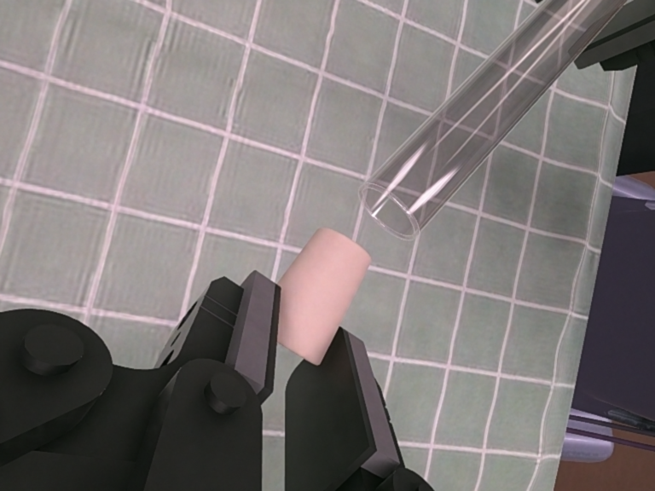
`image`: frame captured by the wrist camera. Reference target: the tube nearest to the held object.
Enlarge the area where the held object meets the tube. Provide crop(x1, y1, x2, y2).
crop(160, 100, 450, 390)
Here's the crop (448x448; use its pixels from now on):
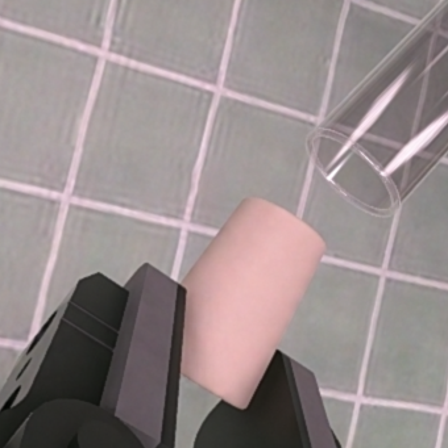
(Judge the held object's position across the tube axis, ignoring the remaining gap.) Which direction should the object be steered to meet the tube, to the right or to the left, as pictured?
It should be steered to the right.
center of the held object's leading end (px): (285, 223)
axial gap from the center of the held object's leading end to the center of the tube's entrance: 14 mm
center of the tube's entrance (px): (348, 176)
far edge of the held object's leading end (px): (277, 231)
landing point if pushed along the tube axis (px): (343, 162)
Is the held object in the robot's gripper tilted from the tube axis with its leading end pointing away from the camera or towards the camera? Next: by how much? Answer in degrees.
1° towards
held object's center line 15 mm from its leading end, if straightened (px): (220, 291)
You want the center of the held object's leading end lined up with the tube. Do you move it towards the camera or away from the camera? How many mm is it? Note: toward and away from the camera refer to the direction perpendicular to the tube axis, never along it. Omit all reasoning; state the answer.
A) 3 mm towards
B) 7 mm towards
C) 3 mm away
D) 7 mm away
C
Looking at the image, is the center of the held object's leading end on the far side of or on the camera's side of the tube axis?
camera's side
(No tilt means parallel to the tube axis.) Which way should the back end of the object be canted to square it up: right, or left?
It should be canted left.
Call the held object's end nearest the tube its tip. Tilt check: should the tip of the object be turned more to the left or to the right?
right
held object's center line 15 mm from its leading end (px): (235, 303)
